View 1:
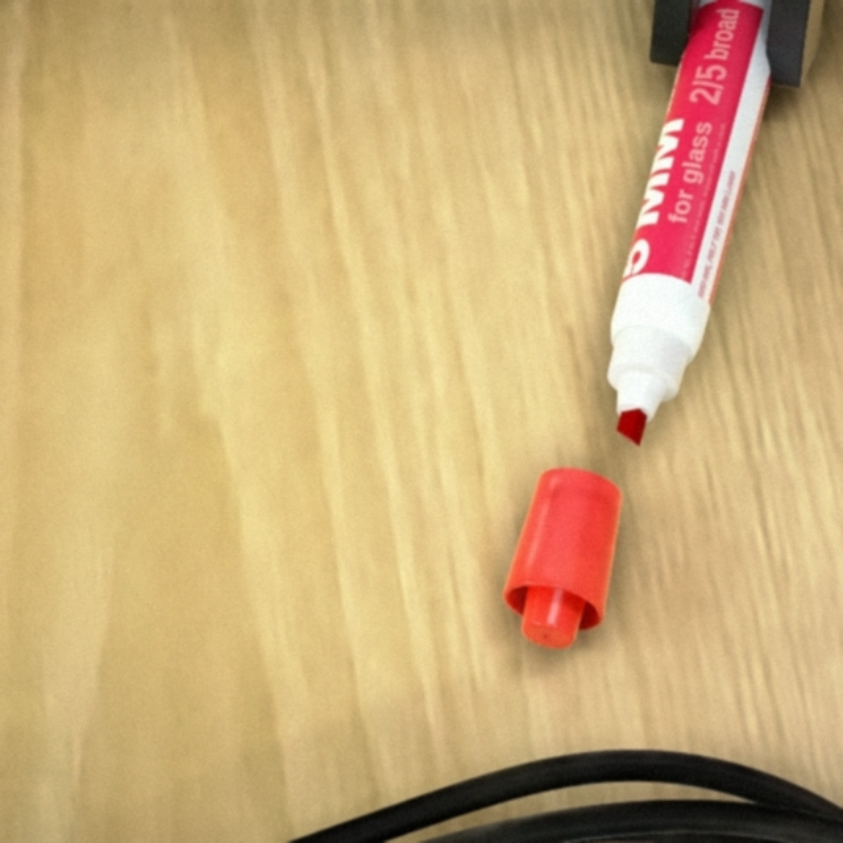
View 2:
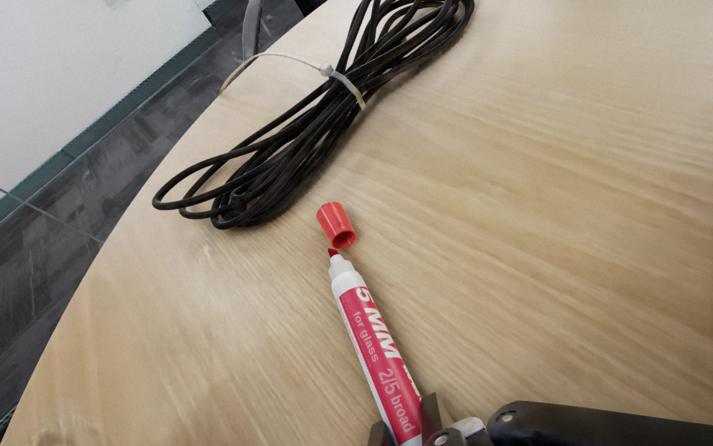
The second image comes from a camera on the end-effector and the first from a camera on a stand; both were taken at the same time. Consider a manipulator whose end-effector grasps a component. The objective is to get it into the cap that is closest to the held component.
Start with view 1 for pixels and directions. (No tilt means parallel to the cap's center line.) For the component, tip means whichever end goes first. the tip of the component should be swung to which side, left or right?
right
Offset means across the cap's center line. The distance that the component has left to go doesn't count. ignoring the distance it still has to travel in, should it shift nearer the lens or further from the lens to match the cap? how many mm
further from the lens, 8.3 mm
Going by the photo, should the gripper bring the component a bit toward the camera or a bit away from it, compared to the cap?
A bit away from the camera, 8.3 mm.
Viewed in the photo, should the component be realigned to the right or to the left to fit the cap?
Left
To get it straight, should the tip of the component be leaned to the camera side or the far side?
Lean it 4° to the far side.
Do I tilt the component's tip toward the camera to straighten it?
No.
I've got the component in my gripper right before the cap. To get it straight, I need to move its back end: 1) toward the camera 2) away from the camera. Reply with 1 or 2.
1
